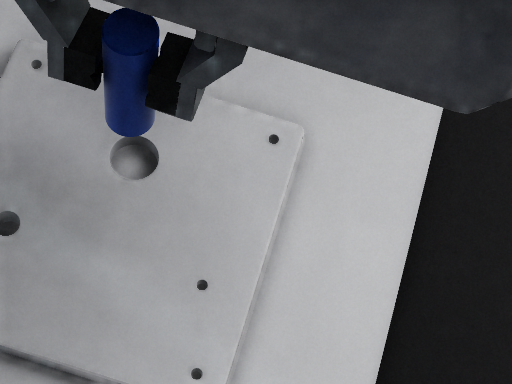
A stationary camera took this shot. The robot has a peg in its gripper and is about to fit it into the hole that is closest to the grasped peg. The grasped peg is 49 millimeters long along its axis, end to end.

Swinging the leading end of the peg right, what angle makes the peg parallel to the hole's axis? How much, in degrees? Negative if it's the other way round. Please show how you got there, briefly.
Leading end at [130, 115]
30 mm back along its center line: [130, 66]
If it were straight, that would be at [129, 67]
The difference has a component of 1.2 px right
At about 3.42 px/mm, that's 1.2 / 3.42 = 0.4 mm
Its top leans asin(0.4 / 30) = 1° that way, so its leading end points left
Final answer: +1
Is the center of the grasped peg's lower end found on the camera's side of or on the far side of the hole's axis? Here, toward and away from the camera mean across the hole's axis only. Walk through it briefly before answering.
Leading end at [130, 115], hole at [134, 157]
Gap along the axis ≈ 33.8 mm
Pushed straight in, it lands at [130, 160]
Its miss has a component of 3.4 px towards the camera
Scale that way ≈ 2.56 px/mm
Offset = 3.4 / 2.56 = 1.3 mm
Final answer: camera's side
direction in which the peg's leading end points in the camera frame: [-0.12, 0.41, 0.90]
